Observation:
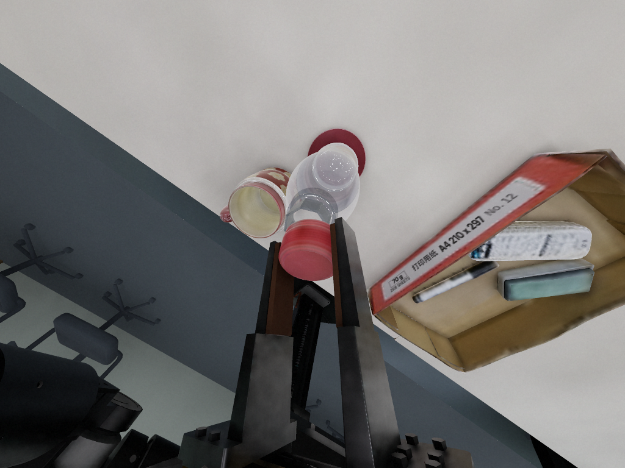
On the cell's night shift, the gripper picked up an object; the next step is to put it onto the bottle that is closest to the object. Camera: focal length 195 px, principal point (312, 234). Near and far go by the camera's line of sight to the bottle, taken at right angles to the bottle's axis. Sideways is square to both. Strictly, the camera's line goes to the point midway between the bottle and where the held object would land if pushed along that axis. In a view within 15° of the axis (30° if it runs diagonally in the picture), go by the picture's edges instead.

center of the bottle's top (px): (305, 228)
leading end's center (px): (312, 239)
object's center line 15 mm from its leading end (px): (309, 261)
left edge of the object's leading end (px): (285, 231)
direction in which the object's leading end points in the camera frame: [0.13, -0.71, 0.70]
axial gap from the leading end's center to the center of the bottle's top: 5.6 mm
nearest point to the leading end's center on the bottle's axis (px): (303, 232)
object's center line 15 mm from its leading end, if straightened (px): (307, 255)
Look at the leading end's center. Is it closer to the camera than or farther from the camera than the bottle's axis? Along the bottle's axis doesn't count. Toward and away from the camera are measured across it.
farther
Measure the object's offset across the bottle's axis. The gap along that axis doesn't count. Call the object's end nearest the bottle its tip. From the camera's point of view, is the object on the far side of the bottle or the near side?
The far side
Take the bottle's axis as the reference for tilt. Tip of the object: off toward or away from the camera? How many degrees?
Toward, 14°
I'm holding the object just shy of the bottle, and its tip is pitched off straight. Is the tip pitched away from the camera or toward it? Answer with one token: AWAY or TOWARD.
TOWARD
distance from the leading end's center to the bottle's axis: 6.7 mm
